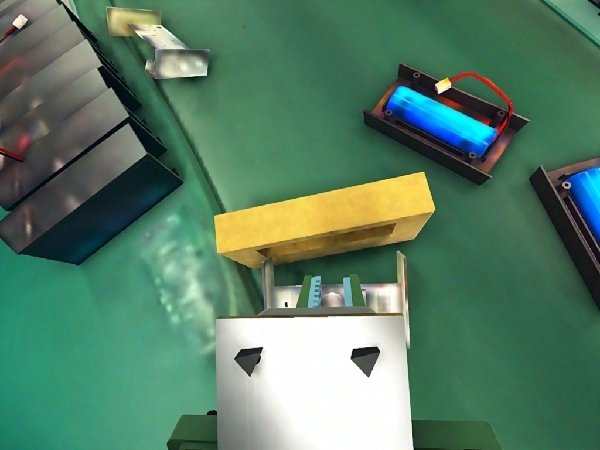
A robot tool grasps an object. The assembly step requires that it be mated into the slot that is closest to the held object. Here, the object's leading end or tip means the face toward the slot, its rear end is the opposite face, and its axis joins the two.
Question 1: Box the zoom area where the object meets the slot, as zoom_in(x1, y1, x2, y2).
zoom_in(190, 140, 440, 390)
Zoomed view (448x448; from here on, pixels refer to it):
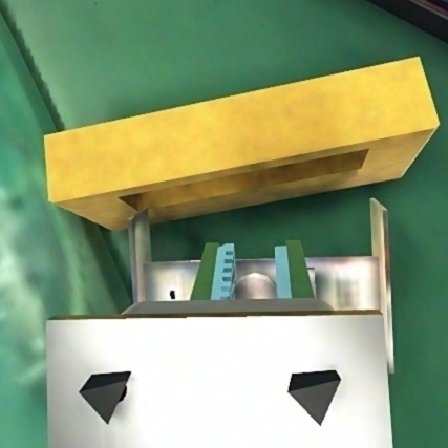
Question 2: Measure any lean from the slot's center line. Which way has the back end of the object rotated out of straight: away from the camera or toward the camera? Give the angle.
Away from the camera, 21°
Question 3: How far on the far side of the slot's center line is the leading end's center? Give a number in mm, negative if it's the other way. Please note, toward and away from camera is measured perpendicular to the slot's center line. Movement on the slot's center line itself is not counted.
-3.1
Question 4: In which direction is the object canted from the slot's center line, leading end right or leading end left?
Right
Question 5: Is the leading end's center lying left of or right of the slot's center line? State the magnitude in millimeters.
1.8 mm right
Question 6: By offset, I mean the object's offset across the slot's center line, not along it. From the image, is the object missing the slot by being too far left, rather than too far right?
No
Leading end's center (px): [254, 208]
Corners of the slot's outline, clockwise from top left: [117, 197], [369, 148], [361, 168], [138, 211]
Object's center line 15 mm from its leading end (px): [257, 260]
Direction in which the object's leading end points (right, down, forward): [-0.06, -1.00, -0.06]
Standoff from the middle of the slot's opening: 8.8 mm
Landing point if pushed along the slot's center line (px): [249, 178]
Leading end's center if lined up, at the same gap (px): [249, 211]
